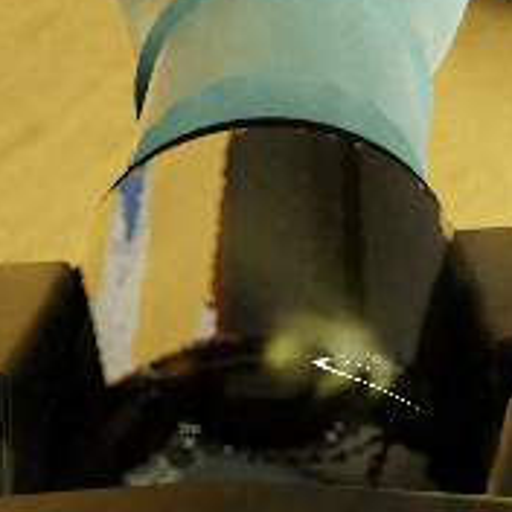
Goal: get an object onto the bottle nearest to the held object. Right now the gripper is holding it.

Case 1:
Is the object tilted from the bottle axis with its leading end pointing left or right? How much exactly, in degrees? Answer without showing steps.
left, 1 degree

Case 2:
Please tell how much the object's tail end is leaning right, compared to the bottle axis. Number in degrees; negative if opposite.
+1

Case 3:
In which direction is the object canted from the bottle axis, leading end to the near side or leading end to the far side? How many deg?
near side, 7 degrees

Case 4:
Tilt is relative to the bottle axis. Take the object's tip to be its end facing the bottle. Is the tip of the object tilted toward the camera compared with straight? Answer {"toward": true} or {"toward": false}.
{"toward": true}

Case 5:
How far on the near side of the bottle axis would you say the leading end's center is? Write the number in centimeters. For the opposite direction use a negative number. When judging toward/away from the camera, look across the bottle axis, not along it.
+0.02
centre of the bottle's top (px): (275, 216)
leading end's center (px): (270, 274)
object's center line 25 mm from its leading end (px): (267, 453)
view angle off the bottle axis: 28 degrees
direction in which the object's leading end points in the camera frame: [-0.01, -0.57, 0.82]
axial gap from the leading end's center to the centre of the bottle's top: 1.26 cm
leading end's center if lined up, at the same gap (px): (272, 276)
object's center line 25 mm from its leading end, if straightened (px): (263, 423)
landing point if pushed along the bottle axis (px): (274, 214)
